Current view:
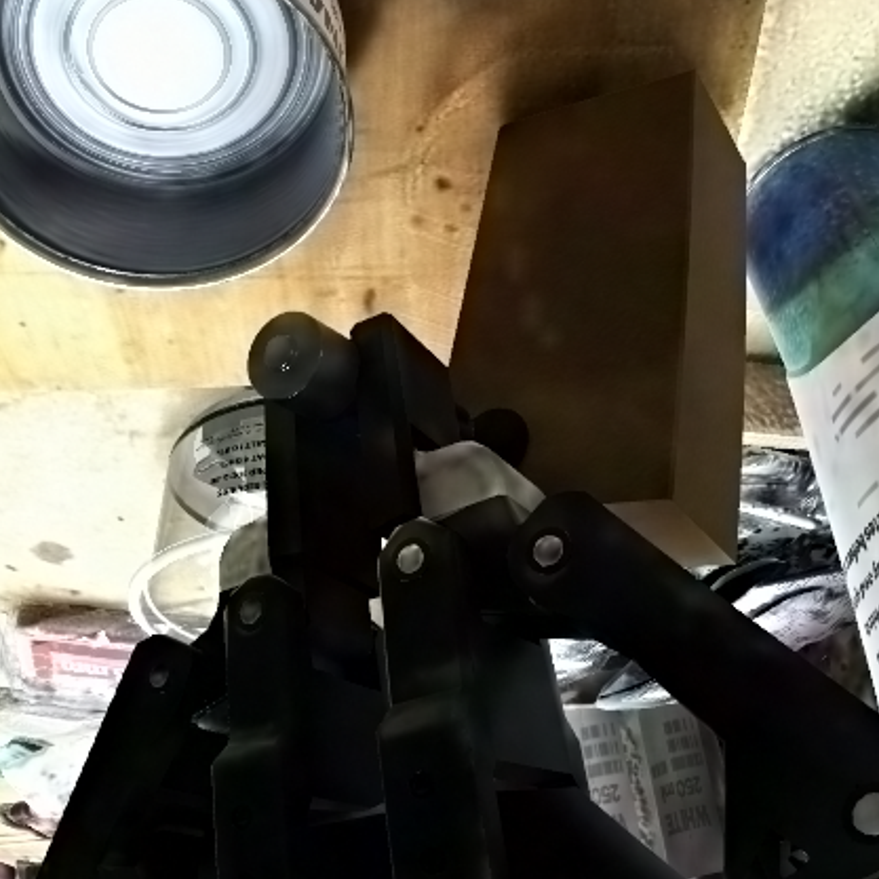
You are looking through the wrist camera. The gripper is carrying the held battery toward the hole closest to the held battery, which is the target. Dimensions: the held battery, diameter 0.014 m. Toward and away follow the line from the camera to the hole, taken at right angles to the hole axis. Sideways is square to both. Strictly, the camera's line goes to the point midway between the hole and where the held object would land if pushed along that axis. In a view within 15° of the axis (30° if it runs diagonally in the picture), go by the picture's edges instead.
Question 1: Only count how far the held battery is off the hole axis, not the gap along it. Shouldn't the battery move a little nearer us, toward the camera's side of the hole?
Yes

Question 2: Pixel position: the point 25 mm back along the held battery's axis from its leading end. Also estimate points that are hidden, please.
(370, 400)

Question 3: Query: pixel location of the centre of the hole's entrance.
(489, 447)

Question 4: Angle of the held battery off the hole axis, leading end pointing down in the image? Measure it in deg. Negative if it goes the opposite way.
-6

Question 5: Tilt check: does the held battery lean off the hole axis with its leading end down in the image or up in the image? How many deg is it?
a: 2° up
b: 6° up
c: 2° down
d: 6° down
b

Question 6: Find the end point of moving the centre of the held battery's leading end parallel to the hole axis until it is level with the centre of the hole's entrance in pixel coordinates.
(457, 449)

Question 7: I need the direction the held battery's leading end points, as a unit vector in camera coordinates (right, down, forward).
[0.46, 0.44, 0.77]

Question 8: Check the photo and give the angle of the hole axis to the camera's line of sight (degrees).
41

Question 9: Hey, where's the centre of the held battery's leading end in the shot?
(442, 437)

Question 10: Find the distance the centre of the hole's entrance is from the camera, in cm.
18.0 cm

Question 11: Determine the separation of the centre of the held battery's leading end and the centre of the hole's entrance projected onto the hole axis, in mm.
5

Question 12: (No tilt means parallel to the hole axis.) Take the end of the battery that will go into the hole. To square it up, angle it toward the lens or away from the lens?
Toward the lens

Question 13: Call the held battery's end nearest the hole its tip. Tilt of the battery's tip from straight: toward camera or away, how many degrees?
Away, 12°

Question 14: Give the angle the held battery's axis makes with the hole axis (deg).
14
